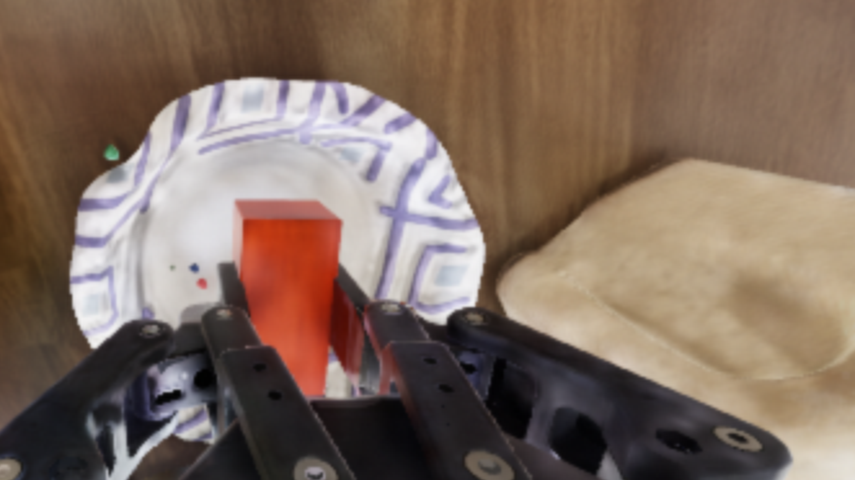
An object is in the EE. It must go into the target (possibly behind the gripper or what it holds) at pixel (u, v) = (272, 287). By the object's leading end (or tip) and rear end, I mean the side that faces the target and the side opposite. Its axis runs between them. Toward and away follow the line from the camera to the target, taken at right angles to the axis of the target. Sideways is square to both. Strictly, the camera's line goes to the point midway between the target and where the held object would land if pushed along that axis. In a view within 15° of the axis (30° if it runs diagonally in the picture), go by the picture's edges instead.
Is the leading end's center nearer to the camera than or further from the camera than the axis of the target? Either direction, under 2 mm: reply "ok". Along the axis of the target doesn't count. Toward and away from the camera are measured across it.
Nearer
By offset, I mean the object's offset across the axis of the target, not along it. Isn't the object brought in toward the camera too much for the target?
Yes
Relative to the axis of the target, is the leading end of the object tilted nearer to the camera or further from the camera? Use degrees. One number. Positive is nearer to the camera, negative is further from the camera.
-3
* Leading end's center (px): (271,280)
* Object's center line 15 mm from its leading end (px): (279,296)
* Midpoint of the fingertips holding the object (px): (275,285)
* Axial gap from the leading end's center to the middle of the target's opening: 5 mm
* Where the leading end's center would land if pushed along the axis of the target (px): (268,274)
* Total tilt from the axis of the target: 3 deg
